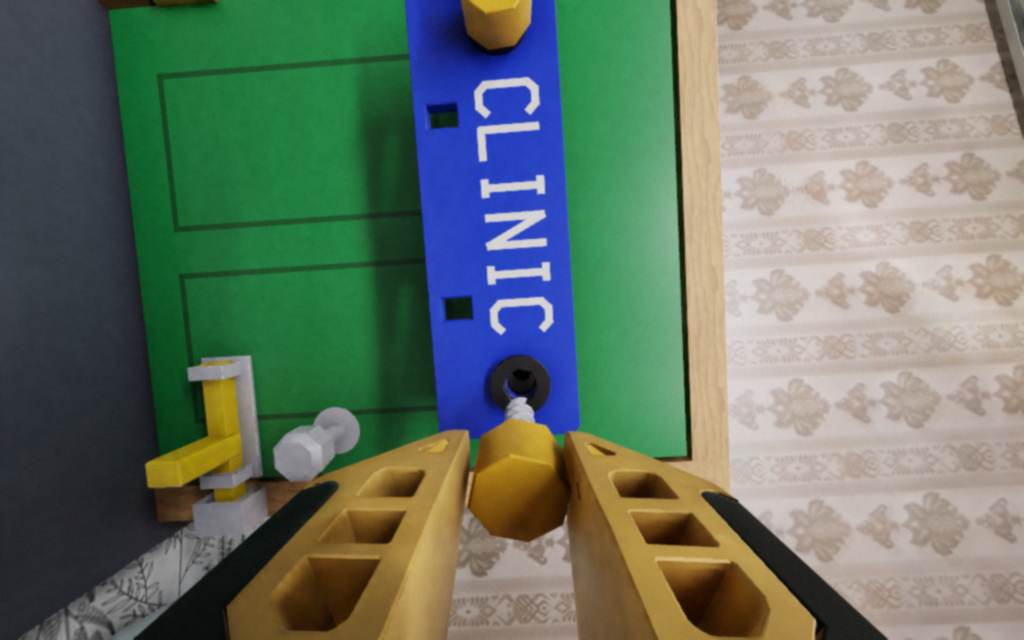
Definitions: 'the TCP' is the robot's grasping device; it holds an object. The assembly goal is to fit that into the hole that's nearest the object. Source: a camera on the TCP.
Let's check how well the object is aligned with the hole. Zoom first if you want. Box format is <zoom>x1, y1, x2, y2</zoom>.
<zoom>450, 330, 600, 480</zoom>
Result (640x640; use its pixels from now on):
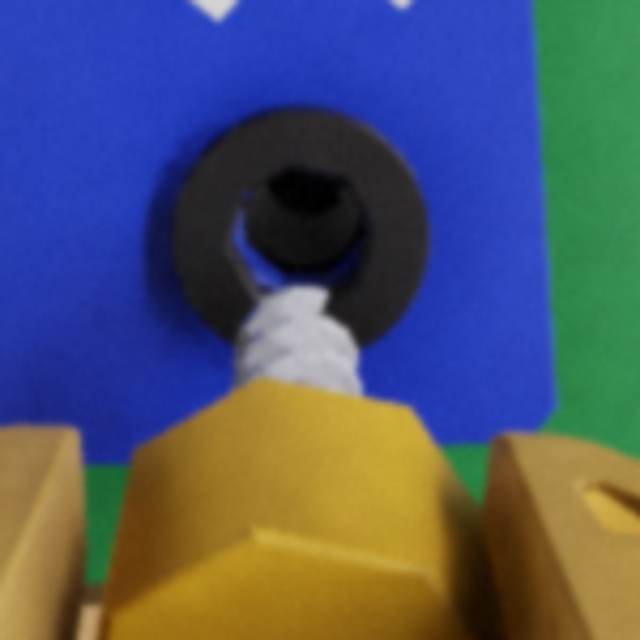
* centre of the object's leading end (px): (295, 332)
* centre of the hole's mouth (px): (300, 238)
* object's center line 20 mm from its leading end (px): (296, 470)

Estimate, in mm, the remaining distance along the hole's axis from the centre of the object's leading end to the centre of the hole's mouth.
Can't tell exactly from nearly end-on: probably 0 to 14 mm. A look from the side would settle it.
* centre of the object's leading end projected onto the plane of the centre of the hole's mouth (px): (295, 301)

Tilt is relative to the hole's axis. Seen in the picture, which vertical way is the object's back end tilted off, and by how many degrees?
Down, 11.6°

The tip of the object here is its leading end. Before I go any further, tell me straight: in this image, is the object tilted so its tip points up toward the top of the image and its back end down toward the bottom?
Yes

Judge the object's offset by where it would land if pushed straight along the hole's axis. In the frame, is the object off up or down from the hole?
down
